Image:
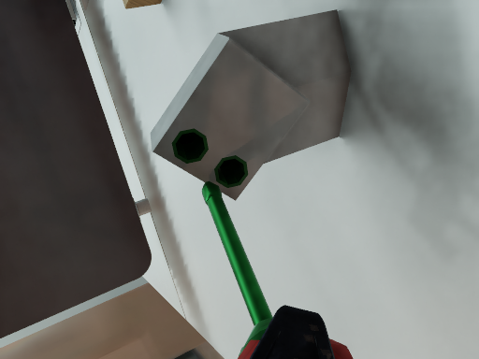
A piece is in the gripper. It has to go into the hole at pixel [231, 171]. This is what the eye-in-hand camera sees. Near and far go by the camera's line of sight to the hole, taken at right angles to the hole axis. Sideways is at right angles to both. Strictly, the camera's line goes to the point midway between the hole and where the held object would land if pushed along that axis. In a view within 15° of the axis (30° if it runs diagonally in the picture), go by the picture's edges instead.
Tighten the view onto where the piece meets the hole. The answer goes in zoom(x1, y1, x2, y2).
zoom(110, 110, 250, 250)
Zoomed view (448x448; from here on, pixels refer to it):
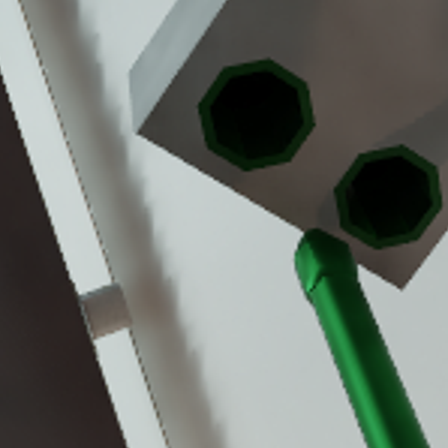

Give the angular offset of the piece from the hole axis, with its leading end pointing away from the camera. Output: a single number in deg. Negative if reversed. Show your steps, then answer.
If it were straight, the piece would be seen about 25° from end-on
It's seen about 46° from end-on
Its tail end leans 46 - 25 = 21° away from the camera, so its leading end points towards the camera
Answer: -21
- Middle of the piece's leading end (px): (312, 235)
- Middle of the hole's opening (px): (389, 198)
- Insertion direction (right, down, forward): [-0.22, -0.38, 0.90]
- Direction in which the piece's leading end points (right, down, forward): [-0.32, -0.66, 0.68]
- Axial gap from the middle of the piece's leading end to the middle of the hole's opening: 1.9 mm
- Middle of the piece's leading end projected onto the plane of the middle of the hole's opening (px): (310, 229)
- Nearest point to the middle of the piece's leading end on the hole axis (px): (392, 204)
